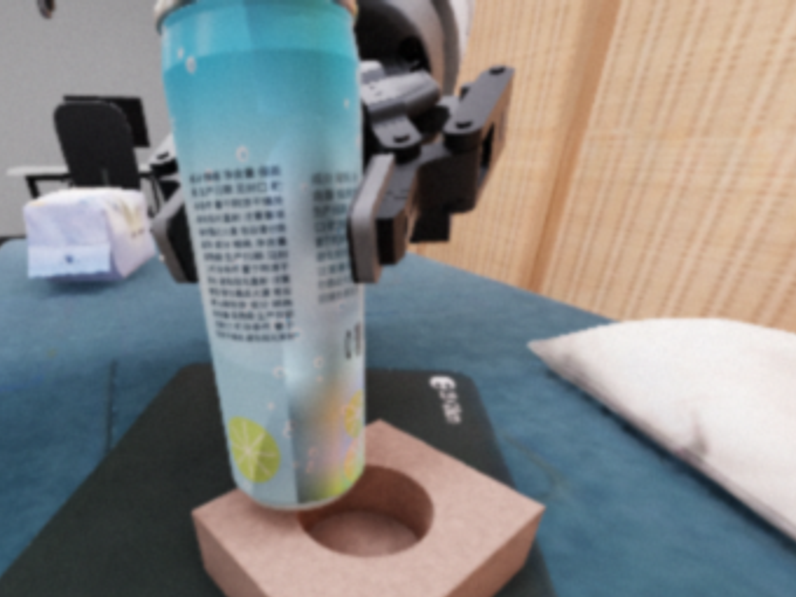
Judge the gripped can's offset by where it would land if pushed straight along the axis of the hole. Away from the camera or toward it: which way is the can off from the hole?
away
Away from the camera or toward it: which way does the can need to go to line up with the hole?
toward
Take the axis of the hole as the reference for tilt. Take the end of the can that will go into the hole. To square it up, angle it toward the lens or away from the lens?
Away from the lens
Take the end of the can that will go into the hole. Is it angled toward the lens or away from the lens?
Toward the lens
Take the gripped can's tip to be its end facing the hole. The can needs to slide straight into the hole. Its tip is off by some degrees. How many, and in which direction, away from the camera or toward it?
5 degrees, toward the camera.
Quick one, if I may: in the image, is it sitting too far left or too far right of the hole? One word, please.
left
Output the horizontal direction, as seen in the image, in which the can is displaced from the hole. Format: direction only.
left
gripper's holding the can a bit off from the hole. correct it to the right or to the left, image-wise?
to the right
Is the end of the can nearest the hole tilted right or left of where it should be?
right
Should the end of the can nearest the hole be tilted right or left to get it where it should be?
left
